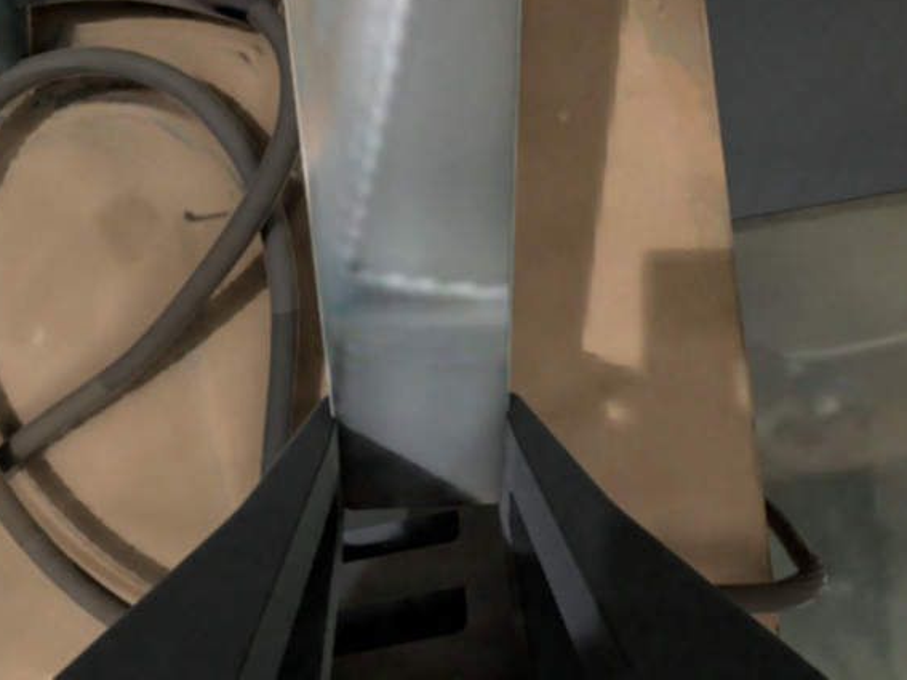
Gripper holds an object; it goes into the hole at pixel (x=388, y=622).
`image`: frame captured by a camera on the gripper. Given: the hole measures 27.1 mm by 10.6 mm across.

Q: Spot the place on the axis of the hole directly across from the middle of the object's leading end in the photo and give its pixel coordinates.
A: (356, 495)
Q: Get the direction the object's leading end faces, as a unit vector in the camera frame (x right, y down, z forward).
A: [0.04, 0.91, 0.41]
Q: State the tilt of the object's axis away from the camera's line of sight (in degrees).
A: 43 degrees
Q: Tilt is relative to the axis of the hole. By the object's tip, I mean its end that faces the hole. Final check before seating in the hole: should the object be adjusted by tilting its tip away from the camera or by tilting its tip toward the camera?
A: It should be adjusted by tilting its tip 19° toward the camera.
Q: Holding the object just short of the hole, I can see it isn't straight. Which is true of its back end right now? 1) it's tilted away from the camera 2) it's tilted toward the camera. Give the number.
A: 2
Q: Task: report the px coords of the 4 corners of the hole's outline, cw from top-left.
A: (315, 614), (464, 585), (468, 631), (304, 662)
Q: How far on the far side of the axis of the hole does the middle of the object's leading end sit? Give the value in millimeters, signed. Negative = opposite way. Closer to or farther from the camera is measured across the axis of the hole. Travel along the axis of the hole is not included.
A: -2.0
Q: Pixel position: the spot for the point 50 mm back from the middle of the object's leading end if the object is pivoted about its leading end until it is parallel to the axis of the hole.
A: (352, 184)
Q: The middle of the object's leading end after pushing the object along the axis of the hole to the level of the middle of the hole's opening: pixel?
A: (453, 609)
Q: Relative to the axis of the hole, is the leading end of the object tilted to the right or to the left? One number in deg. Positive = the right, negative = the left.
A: -7
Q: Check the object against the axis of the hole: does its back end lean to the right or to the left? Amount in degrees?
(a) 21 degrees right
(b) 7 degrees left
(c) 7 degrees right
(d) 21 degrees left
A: c
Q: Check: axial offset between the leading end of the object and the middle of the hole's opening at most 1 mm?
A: No
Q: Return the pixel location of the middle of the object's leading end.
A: (423, 482)
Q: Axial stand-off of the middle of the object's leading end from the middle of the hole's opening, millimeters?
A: 23.1 mm
